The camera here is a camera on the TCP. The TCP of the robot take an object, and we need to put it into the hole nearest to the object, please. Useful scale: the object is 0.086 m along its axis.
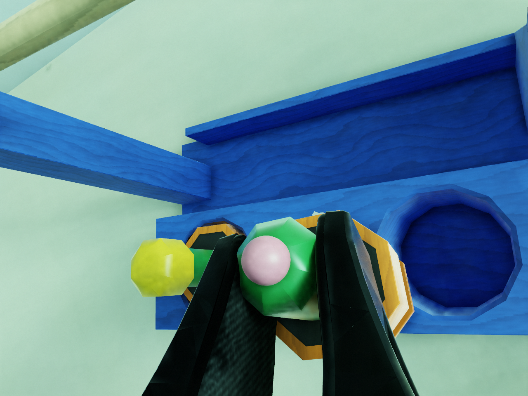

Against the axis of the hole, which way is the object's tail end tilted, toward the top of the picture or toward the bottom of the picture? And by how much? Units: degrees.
8° up
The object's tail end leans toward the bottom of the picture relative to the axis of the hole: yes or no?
no
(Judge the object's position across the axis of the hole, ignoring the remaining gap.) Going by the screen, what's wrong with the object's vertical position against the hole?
It's low
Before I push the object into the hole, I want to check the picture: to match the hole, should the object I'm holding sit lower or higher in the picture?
higher
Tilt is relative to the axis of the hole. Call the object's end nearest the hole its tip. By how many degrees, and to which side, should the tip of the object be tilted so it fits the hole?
6° to the right
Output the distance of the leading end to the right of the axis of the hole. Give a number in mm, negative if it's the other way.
-30.7
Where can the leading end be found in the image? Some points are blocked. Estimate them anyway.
[353, 295]
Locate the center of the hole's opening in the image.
[441, 251]
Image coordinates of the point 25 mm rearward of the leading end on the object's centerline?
[336, 288]
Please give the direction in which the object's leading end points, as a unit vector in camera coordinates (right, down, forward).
[0.41, 0.29, 0.87]
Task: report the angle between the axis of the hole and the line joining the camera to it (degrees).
7
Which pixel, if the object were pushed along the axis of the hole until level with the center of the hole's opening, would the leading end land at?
[358, 294]
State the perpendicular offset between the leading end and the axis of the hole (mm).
34.5
